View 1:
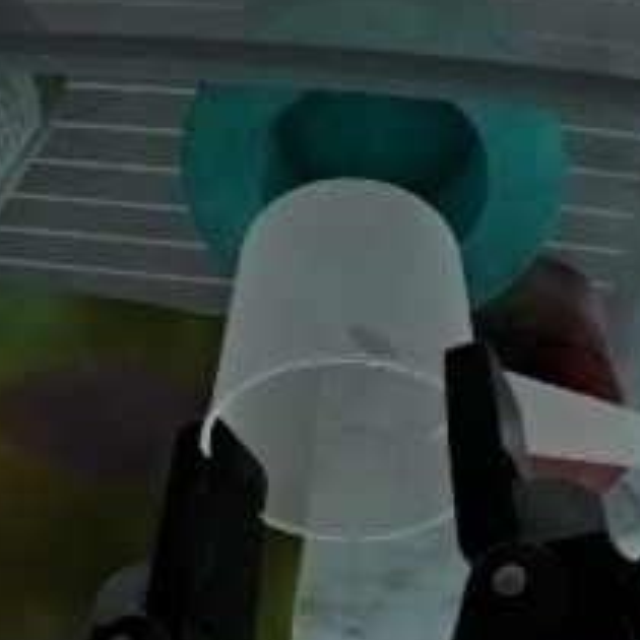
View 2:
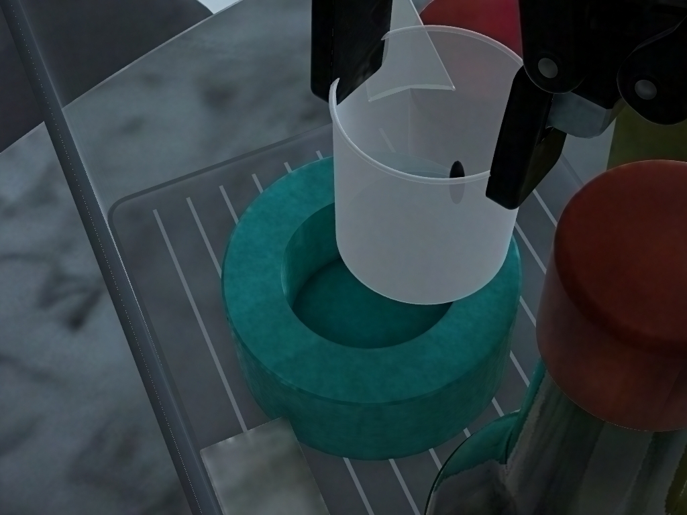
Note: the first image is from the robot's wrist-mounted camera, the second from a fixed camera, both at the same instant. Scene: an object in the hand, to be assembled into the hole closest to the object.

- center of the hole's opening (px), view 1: [372, 181]
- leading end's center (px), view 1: [350, 267]
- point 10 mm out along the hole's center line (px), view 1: [371, 207]
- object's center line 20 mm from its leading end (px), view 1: [348, 336]
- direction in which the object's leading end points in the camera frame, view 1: [0.11, -0.64, 0.76]
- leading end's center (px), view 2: [422, 234]
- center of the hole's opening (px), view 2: [370, 268]
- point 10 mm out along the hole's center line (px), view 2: [369, 247]
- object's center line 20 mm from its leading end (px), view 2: [427, 184]
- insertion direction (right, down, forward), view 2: [0.04, 0.54, 0.84]
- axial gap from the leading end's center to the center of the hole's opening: 11.5 mm
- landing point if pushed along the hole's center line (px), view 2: [421, 258]
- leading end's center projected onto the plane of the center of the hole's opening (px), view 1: [353, 235]
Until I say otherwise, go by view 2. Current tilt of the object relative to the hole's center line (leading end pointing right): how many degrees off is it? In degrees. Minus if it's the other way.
-3.1
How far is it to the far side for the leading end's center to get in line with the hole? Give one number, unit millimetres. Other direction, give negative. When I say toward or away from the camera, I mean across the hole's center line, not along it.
-2.9
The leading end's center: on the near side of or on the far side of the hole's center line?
far side
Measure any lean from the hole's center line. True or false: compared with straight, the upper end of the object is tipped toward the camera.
False
